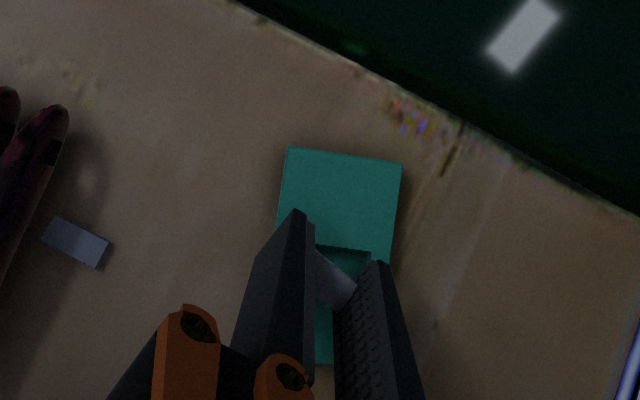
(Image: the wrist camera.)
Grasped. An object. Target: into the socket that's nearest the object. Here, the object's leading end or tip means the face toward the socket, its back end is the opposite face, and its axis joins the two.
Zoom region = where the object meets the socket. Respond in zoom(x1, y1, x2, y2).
zoom(200, 160, 420, 380)
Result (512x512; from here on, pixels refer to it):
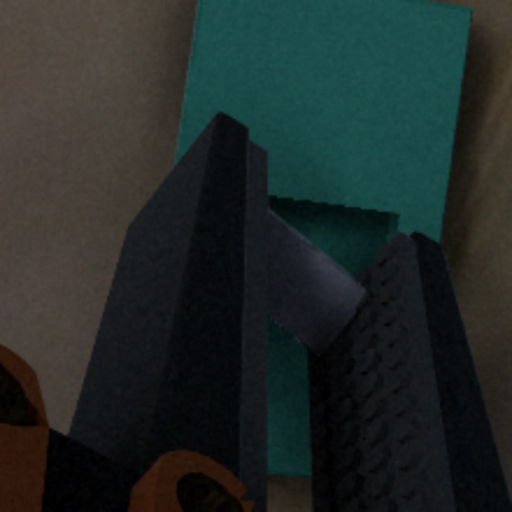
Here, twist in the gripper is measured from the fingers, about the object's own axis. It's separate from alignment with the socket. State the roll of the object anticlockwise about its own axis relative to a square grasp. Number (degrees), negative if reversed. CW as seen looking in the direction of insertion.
-7
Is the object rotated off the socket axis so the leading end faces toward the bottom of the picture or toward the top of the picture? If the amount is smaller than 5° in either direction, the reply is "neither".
Up
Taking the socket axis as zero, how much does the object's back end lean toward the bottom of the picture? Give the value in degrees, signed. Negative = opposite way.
10
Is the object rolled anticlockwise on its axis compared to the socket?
No
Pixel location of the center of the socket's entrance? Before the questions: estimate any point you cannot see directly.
[323, 241]
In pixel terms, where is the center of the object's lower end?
[264, 254]
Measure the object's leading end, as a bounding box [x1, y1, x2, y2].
[180, 177, 345, 329]
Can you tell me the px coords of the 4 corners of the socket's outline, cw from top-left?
[256, 193], [399, 213], [389, 288], [245, 269]
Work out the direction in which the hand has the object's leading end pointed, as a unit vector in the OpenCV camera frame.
[-0.24, -0.15, 0.96]
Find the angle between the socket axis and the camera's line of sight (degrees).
9
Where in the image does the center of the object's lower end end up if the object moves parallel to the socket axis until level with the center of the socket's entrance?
[251, 241]
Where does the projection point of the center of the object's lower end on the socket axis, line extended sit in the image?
[343, 253]
